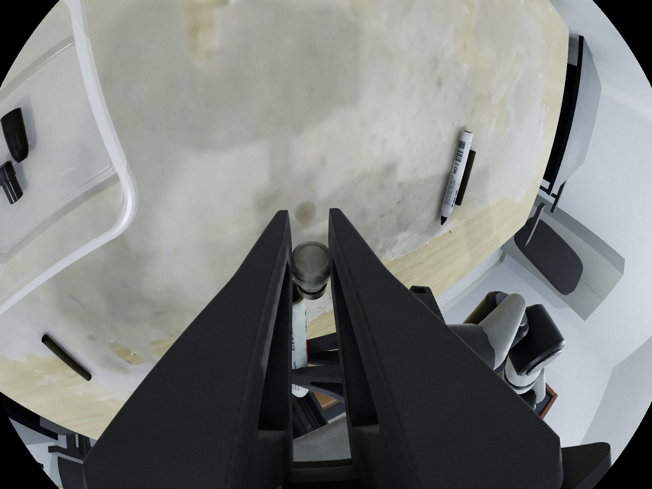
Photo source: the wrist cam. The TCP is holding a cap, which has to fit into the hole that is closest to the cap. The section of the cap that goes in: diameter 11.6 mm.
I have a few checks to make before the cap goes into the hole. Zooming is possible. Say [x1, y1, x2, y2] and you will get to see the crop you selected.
[260, 190, 410, 340]
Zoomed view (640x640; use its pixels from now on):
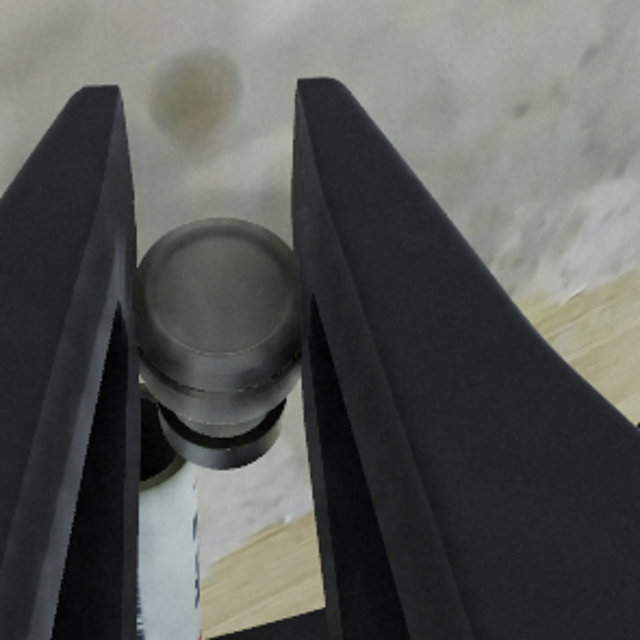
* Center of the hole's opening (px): (118, 434)
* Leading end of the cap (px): (222, 412)
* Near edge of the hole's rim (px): (119, 485)
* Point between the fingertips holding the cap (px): (210, 142)
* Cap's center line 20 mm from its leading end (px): (220, 317)
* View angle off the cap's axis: 20.9°
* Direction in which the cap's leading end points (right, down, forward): [-0.04, 0.51, 0.86]
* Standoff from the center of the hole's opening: 2.8 mm
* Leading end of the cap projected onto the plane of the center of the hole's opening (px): (222, 432)
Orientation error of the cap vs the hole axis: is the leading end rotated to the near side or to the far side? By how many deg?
Far side, 21.6°
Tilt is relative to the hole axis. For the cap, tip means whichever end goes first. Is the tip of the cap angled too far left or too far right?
Too far right
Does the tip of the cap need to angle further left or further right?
Further left
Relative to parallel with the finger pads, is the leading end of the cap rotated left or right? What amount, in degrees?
Left, 0.8°
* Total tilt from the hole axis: 21.7°
